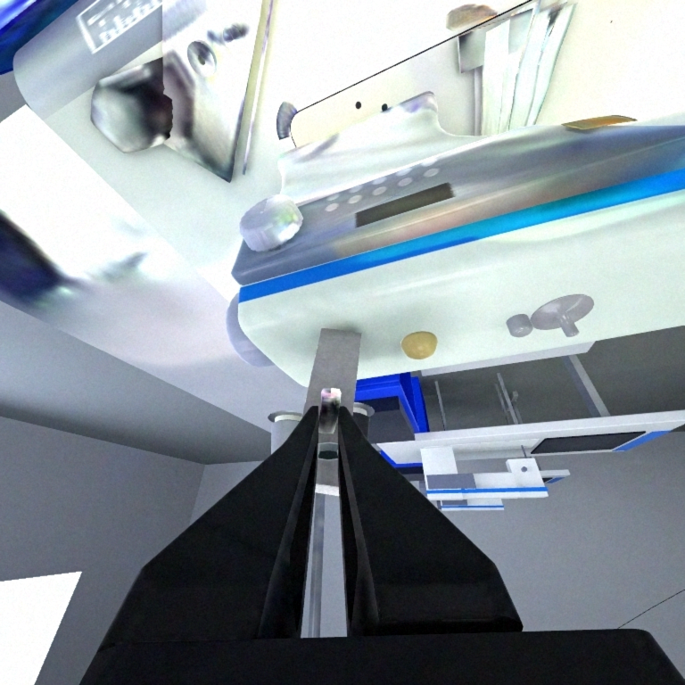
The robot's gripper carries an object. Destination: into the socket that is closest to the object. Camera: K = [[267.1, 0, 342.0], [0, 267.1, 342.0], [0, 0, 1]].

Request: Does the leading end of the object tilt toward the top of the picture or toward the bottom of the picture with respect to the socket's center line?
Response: down
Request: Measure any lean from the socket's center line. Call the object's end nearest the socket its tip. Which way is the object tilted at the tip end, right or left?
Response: Left
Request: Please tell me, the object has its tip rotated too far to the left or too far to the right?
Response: Too far to the left.
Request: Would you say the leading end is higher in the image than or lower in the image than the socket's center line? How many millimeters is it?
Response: higher, 6.0 mm
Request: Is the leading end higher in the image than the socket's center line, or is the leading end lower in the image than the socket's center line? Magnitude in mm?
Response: higher, 6.0 mm
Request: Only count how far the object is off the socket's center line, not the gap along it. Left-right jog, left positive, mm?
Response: -1.8 mm
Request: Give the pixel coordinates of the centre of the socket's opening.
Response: (328, 451)
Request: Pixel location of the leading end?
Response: (326, 429)
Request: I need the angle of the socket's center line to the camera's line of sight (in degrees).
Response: 12°
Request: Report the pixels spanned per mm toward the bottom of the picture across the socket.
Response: 2.2
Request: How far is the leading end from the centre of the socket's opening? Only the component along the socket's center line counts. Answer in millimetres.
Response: Unclear from nearly end-on: roughly 13 to 28 mm. A side view would settle it.
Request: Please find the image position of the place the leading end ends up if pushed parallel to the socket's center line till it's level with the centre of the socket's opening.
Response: (325, 438)
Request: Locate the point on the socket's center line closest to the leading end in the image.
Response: (329, 443)
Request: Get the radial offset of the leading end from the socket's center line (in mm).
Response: 6.2 mm
